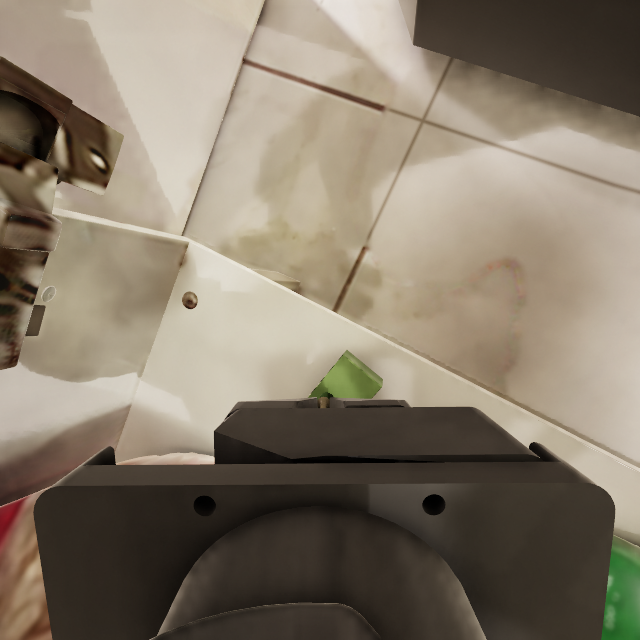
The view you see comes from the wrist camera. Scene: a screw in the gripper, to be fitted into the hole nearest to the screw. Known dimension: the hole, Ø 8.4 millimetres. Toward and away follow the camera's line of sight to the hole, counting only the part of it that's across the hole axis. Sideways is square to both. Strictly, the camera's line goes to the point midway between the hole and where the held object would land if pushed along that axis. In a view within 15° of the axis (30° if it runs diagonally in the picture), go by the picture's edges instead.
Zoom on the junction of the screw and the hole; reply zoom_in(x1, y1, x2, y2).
zoom_in(270, 350, 370, 450)
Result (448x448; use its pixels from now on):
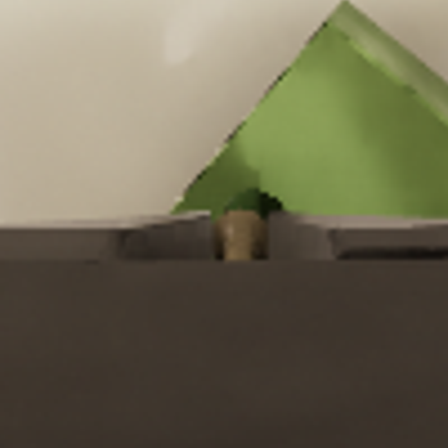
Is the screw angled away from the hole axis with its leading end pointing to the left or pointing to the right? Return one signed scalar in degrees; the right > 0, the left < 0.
-13.5
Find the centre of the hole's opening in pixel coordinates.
[255, 222]
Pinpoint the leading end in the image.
[240, 238]
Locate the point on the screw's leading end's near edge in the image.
[255, 212]
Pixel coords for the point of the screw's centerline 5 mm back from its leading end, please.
[240, 257]
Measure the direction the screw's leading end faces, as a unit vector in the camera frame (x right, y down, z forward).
[0.01, -0.17, 0.99]
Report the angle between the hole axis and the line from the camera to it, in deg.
24.1°
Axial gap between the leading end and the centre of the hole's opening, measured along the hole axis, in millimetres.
6.0 mm
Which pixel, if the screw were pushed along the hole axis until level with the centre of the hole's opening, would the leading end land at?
[250, 220]
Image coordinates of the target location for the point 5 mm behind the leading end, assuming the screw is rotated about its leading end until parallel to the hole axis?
[230, 253]
